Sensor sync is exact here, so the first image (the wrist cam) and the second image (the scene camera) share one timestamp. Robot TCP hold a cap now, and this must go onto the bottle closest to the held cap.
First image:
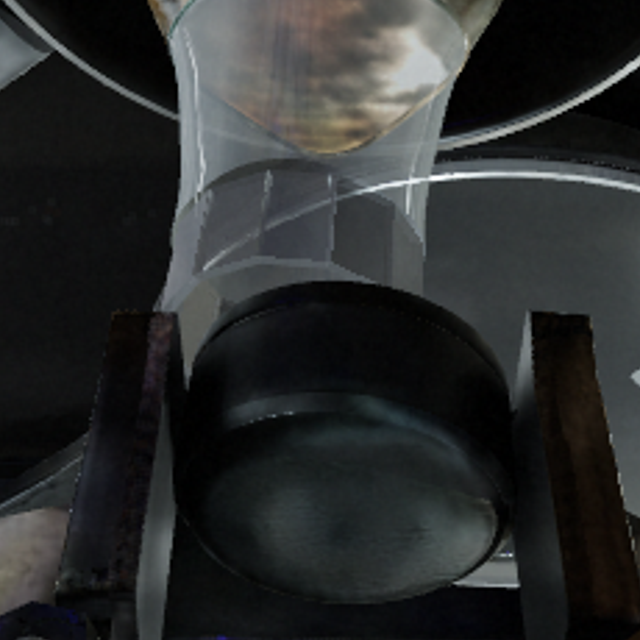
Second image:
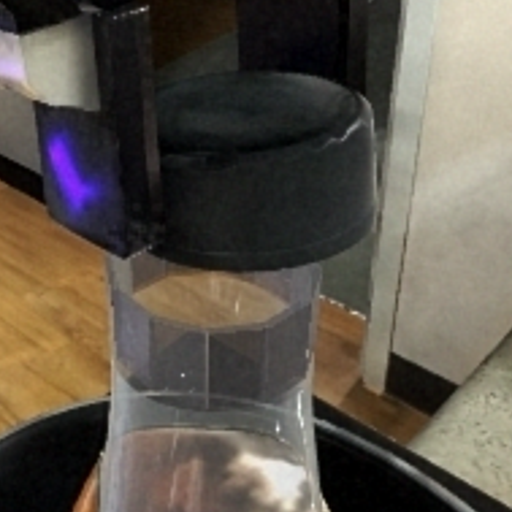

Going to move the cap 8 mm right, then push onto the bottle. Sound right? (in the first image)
No. That move goes the wrong way. Swing the cap's rear end 8 degrees farther from the camera, pivoting on its leading end. Shift the cap 8 mm left. Then slide it straight on.

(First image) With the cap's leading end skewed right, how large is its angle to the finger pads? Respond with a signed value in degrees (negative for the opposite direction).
2
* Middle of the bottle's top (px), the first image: (290, 343)
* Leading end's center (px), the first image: (350, 385)
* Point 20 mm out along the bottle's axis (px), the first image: (275, 482)
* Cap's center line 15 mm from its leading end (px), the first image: (346, 484)
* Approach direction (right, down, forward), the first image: [0.07, -0.69, 0.72]
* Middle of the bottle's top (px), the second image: (208, 262)
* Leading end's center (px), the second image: (242, 213)
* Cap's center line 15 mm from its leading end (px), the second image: (236, 131)
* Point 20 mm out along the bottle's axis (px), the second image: (208, 159)
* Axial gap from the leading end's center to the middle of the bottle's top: 6 mm
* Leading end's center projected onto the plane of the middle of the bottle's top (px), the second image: (242, 242)
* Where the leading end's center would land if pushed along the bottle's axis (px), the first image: (352, 346)
